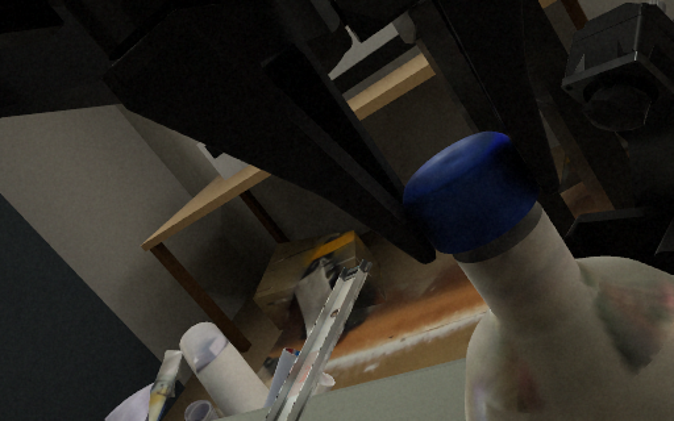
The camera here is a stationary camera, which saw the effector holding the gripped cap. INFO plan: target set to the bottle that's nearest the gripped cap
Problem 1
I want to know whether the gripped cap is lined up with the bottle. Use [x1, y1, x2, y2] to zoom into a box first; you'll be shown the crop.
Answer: [380, 130, 600, 350]
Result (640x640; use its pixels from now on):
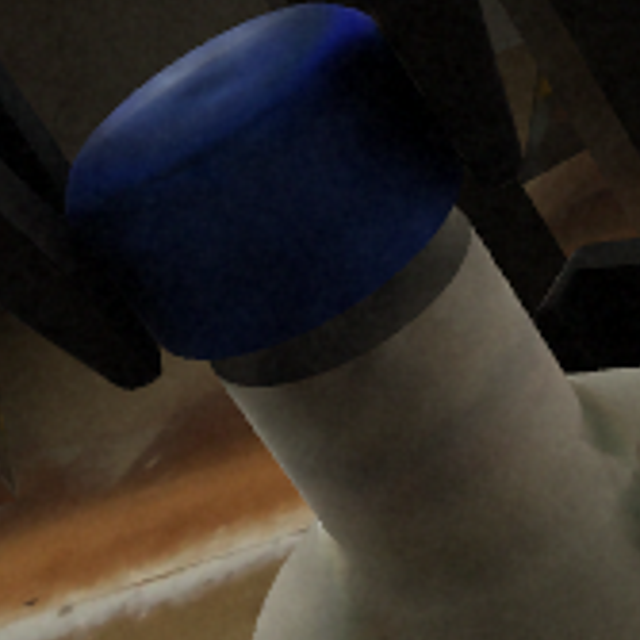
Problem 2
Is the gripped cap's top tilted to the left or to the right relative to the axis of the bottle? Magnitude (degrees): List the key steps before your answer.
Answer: Leading end at [300, 244]
10 mm back along its center line: [235, 149]
If it were straight, that would be at [236, 148]
The difference has a component of 2.0 px to the left
At about 12.76 px/mm, that's 2.0 / 12.76 = 0.2 mm
Its top leans asin(0.2 / 10) = 1° that way, so its leading end points to the right
=> left, 1°
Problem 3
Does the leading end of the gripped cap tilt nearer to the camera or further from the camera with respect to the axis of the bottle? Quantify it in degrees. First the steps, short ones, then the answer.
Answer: If it were straight, the gripped cap would be seen about 66° from end-on
It's seen about 65° from end-on
Its top leans 66 - 65 = 1° nearer to the camera, so its leading end points further from the camera
=> further, 1°
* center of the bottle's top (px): [333, 290]
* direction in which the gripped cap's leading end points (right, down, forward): [0.60, 0.76, 0.27]
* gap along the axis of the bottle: 5.9 mm
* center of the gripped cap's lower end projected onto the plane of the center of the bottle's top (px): [336, 299]
